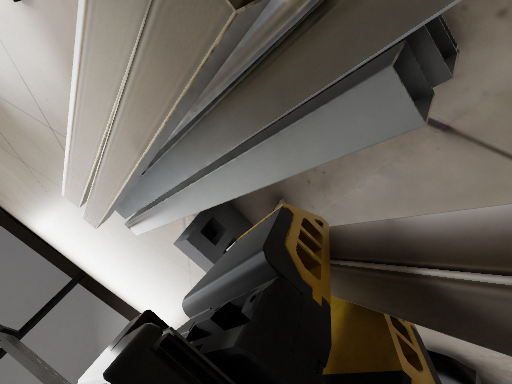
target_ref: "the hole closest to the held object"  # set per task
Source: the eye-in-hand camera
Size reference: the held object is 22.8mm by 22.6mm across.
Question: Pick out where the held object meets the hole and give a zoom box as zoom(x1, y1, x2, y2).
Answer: zoom(180, 210, 280, 310)
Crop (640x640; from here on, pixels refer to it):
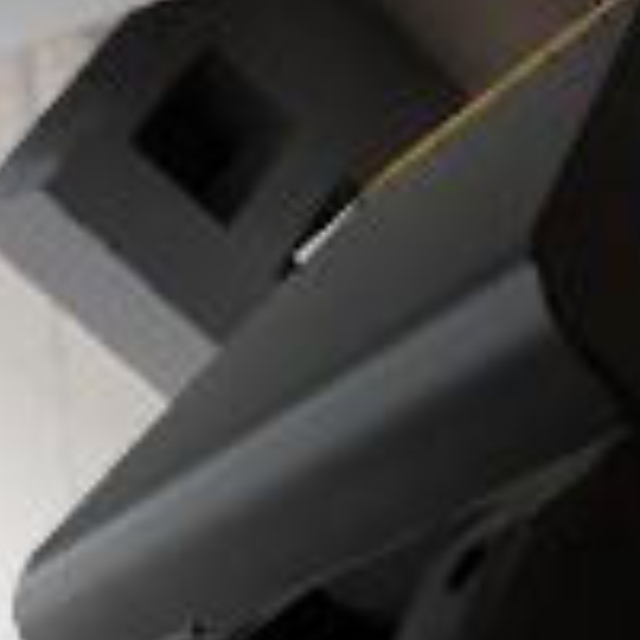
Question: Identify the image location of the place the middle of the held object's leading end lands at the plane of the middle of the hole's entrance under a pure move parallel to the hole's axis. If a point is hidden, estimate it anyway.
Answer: (355, 266)
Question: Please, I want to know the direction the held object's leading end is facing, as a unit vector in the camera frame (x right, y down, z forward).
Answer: [-0.26, 0.18, 0.95]
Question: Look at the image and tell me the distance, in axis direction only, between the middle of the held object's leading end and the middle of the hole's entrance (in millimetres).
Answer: 8.3 mm
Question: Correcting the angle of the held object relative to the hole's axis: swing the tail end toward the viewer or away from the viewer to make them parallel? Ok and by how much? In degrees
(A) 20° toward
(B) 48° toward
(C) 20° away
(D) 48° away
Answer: C
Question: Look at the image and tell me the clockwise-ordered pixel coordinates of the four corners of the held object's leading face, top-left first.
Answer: (293, 256), (383, 177), (458, 267), (370, 349)
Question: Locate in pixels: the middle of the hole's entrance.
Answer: (356, 264)
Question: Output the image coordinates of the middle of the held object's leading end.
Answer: (377, 262)
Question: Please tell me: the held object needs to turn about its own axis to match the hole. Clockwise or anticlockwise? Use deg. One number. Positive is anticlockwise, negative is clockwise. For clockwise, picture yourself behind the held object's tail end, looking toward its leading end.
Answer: +10
